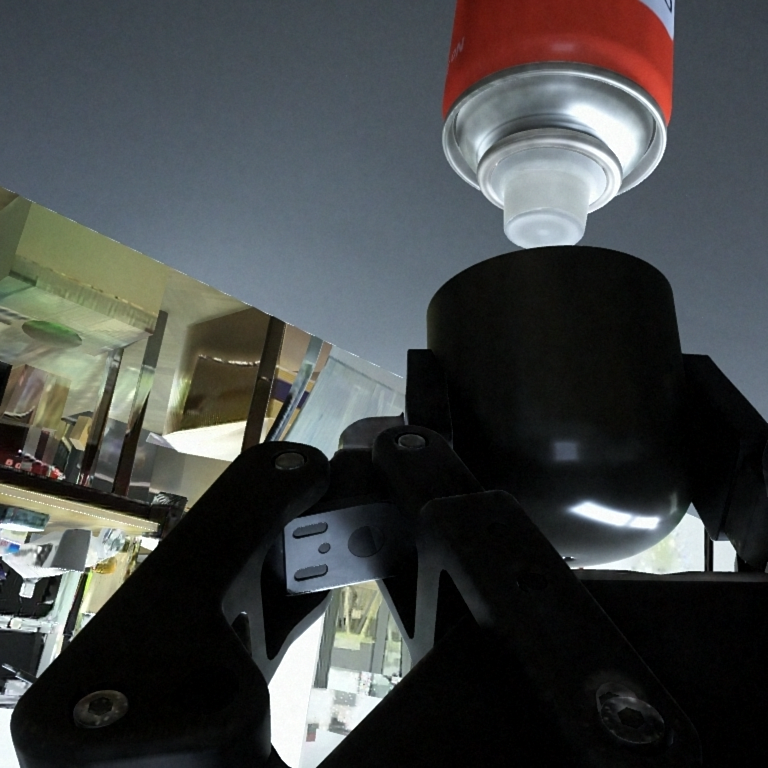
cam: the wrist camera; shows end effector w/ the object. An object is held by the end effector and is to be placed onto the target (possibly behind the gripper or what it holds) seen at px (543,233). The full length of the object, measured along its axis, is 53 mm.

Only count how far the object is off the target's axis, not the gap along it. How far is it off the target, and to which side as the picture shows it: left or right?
2.1 mm to the right
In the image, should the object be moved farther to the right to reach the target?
No
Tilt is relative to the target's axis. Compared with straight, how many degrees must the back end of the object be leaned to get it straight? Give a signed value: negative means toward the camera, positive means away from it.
+5°
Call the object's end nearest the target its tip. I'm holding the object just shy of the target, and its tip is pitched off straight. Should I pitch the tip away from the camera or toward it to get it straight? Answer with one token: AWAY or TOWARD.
TOWARD
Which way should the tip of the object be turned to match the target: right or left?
Right
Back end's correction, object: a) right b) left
b
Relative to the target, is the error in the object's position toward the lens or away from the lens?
Away from the lens
